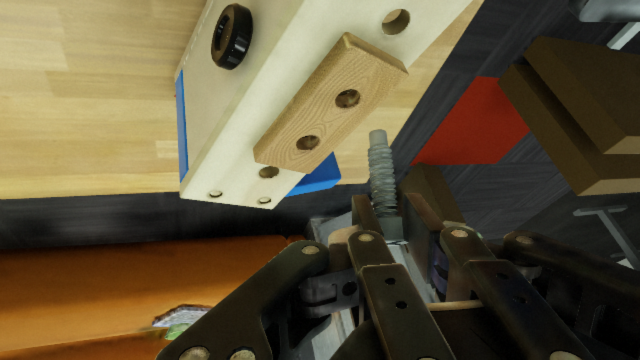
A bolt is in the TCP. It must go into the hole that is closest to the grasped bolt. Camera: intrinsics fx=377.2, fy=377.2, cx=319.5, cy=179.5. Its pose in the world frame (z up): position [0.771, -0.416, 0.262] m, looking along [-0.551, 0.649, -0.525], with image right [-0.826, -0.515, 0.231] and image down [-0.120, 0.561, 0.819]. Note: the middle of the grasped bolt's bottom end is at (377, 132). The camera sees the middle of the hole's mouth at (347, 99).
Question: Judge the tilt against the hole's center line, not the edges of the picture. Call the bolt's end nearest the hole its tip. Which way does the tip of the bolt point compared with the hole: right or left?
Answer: Right
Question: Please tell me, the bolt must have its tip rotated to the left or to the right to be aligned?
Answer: To the left.
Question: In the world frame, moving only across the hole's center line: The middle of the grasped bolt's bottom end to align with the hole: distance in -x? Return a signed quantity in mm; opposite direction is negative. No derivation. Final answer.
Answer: -5
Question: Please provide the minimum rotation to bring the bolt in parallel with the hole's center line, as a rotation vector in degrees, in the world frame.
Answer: [18, -1, 0]
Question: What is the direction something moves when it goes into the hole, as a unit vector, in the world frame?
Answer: [0.00, 0.00, -1.00]
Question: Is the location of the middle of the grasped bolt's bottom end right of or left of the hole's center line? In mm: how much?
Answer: Right, 7 mm
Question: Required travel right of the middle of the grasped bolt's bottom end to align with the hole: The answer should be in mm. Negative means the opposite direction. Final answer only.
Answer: -7
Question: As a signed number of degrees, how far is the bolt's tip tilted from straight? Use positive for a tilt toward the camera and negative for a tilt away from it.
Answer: +11°
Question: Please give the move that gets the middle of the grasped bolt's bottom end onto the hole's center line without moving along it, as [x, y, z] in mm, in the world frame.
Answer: [5.4, 5.1, 0.0]
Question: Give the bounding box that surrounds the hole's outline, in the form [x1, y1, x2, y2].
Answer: [335, 89, 360, 108]
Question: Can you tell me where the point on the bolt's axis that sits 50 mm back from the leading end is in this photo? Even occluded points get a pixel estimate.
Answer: (388, 238)
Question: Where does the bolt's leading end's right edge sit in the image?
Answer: (386, 131)
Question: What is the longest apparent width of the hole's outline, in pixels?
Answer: 26 px
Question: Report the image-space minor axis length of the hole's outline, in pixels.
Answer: 17 px
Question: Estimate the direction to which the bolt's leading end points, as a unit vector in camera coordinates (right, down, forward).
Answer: [-0.05, -0.95, 0.30]
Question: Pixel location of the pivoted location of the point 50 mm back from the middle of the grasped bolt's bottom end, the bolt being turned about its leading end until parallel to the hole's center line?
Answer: (416, 226)
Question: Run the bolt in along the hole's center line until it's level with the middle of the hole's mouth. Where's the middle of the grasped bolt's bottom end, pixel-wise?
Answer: (362, 95)
